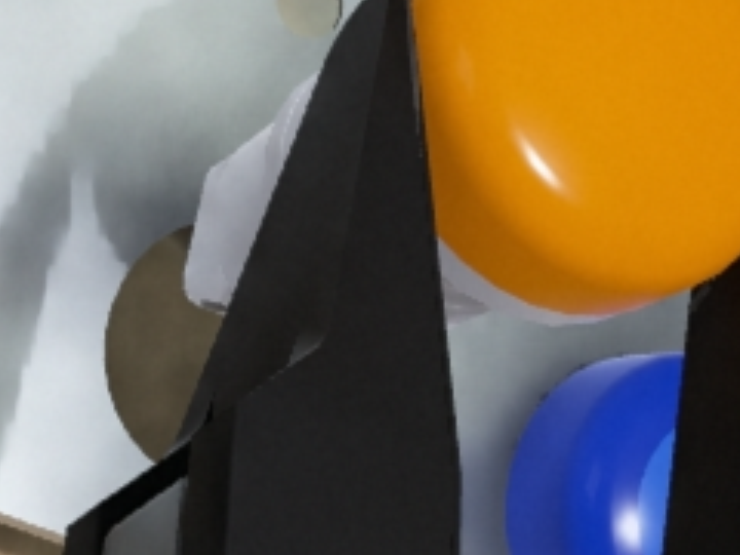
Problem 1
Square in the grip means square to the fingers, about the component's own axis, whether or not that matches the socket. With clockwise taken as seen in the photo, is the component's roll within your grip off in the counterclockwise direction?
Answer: No
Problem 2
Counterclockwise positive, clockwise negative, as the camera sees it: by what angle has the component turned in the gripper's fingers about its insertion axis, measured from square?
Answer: -2.3°
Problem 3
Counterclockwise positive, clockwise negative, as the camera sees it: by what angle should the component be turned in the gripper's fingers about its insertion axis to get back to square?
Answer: 2.3°
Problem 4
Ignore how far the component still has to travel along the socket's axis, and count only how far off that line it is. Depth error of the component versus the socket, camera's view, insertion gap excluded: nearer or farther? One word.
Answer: farther
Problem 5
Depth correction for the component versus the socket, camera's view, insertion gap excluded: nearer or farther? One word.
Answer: nearer
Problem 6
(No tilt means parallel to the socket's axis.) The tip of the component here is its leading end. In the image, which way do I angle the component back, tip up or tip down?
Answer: Tip up
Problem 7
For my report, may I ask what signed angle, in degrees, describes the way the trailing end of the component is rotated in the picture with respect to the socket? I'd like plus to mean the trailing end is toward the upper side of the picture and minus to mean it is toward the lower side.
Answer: +8.5°
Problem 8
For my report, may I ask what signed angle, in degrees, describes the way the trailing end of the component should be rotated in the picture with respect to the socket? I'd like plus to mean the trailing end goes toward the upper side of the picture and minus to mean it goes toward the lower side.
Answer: -8.5°
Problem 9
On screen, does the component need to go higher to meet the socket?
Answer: No
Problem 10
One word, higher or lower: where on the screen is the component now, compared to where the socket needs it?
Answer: higher
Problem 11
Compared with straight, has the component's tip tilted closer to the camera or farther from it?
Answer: Closer to the camera.
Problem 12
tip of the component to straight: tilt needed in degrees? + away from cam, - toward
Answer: +5.9°
